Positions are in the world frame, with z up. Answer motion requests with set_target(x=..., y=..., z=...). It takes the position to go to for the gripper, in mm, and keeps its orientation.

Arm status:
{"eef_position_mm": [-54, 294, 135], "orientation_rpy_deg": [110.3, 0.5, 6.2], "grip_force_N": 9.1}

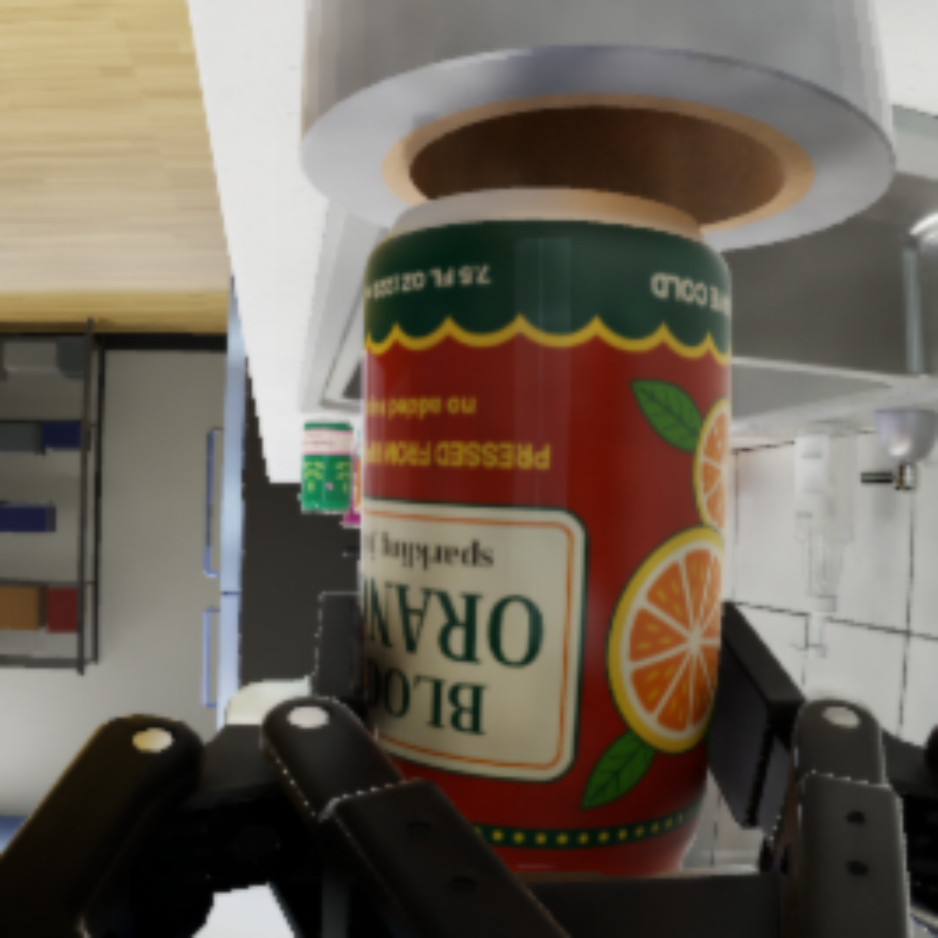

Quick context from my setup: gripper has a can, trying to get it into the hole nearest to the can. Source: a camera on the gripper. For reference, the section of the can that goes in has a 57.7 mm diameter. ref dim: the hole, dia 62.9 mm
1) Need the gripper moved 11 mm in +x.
set_target(x=-43, y=294, z=135)
